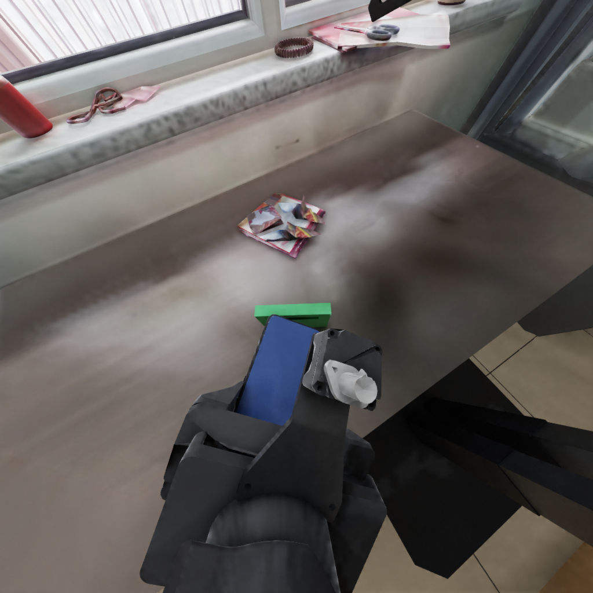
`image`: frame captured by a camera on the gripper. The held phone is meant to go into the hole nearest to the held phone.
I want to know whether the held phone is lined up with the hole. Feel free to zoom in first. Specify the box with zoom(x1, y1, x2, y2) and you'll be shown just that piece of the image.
zoom(200, 280, 400, 480)
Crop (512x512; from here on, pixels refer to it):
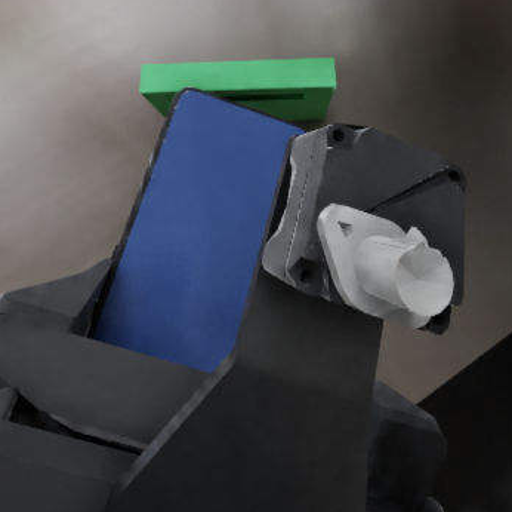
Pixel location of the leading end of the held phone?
(247, 107)
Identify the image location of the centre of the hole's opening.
(239, 98)
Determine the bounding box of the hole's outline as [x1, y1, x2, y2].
[173, 93, 307, 102]
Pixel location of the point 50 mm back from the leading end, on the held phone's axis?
(221, 204)
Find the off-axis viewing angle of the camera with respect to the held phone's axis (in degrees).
65°
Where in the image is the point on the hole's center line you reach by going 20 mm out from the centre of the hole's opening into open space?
(240, 133)
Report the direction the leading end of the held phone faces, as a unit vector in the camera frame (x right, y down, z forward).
[0.24, -0.81, 0.54]
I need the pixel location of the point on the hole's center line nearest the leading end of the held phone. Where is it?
(240, 118)
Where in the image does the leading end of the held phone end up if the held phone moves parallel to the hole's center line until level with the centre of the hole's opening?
(247, 85)
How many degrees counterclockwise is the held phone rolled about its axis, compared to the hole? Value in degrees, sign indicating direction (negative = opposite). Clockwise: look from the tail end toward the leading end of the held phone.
-19
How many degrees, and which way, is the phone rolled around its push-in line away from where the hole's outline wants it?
19° clockwise.
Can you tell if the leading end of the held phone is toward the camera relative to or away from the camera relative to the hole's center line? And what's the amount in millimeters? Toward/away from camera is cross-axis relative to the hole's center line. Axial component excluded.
Can't tell exactly from this view: probably between 34.0 mm toward and 21.0 mm toward. I'd look again from closer, or from another side.
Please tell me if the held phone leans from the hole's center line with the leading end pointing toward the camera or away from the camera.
Away
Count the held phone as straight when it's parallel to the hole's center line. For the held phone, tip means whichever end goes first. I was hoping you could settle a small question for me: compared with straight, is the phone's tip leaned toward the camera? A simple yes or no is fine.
No
